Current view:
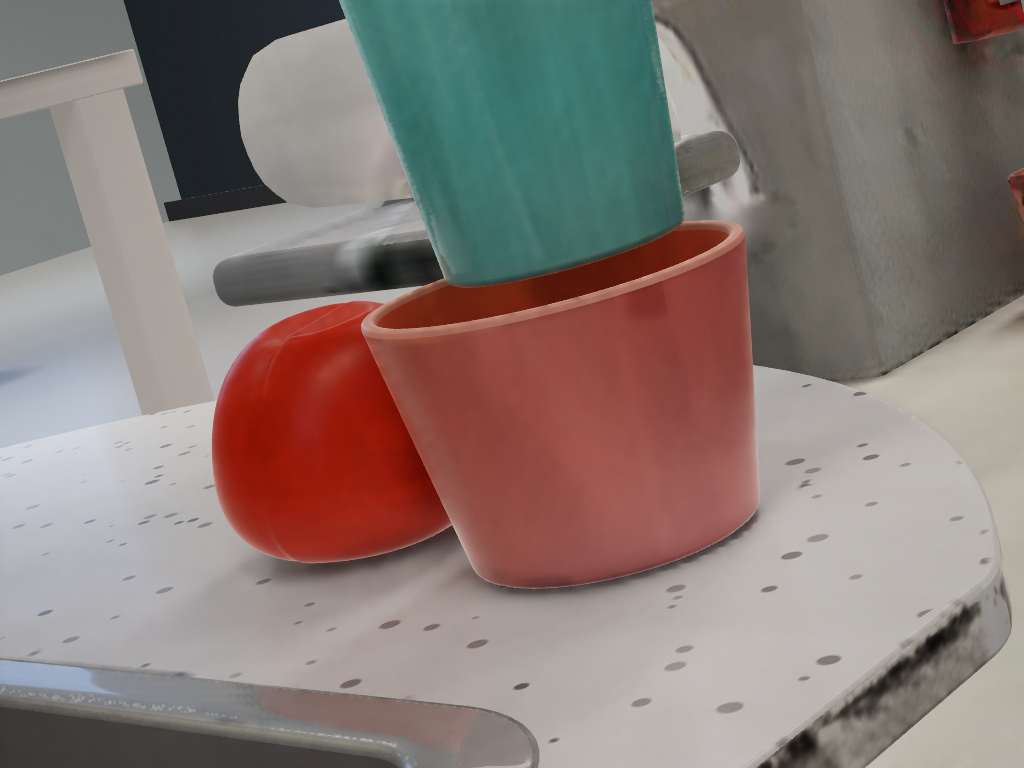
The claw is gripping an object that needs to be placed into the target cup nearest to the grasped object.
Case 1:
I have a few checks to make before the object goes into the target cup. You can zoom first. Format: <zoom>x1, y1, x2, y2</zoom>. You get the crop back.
<zoom>240, 0, 860, 620</zoom>
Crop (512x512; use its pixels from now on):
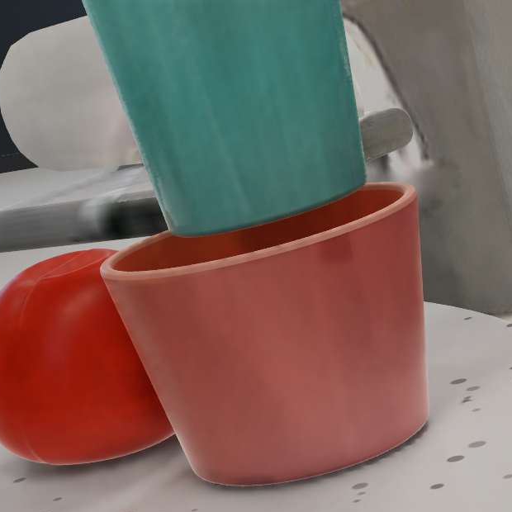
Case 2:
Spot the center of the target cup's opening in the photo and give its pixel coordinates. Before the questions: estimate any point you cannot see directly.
[256, 225]
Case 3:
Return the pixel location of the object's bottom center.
[269, 208]
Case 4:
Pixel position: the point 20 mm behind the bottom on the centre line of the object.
[240, 100]
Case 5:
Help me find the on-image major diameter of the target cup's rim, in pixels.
302
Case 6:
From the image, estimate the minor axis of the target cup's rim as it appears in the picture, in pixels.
44
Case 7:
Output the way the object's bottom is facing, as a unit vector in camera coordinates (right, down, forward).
[0.26, 0.95, 0.19]
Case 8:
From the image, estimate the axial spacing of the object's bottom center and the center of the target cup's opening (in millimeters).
2
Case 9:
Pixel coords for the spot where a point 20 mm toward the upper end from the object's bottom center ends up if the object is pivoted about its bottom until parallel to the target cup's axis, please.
[242, 100]
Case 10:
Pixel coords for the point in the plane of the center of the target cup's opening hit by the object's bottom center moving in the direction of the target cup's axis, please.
[272, 219]
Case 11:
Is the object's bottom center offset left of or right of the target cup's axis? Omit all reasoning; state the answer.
Right
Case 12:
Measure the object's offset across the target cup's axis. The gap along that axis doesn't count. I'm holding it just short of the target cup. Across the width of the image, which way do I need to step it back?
To the left.
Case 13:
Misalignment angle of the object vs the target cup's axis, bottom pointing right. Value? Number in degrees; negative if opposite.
1
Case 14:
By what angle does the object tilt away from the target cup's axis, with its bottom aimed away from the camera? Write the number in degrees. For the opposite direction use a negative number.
0
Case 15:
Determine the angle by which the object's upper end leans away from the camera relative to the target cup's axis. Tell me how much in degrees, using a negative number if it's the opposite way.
0
